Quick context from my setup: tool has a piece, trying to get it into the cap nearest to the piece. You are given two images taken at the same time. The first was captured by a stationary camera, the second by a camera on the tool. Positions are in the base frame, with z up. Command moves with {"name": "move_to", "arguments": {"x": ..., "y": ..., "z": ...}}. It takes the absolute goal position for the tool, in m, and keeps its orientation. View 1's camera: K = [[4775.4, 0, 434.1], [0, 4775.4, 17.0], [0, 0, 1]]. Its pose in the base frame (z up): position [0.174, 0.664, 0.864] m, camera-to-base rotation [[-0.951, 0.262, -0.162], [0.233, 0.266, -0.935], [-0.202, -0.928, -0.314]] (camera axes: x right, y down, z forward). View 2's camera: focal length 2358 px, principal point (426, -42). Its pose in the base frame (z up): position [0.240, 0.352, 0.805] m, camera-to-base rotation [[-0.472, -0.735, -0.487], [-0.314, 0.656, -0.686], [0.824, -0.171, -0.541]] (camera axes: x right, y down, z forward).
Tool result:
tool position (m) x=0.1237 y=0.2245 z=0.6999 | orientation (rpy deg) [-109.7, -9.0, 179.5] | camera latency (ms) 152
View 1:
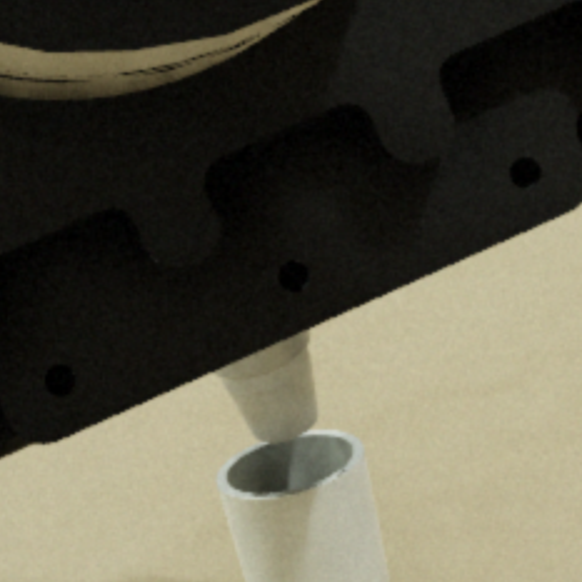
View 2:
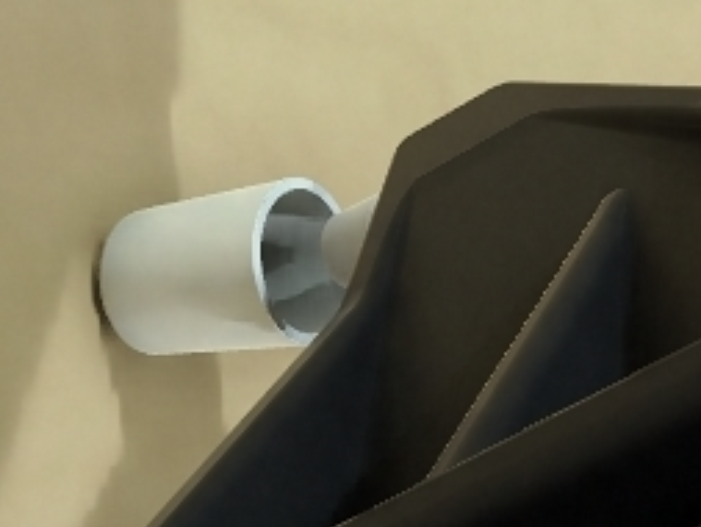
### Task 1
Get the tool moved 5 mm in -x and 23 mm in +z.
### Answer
{"name": "move_to", "arguments": {"x": 0.1187, "y": 0.2245, "z": 0.7229}}

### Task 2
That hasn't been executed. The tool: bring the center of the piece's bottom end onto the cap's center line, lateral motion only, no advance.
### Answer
{"name": "move_to", "arguments": {"x": 0.1245, "y": 0.2259, "z": 0.6999}}
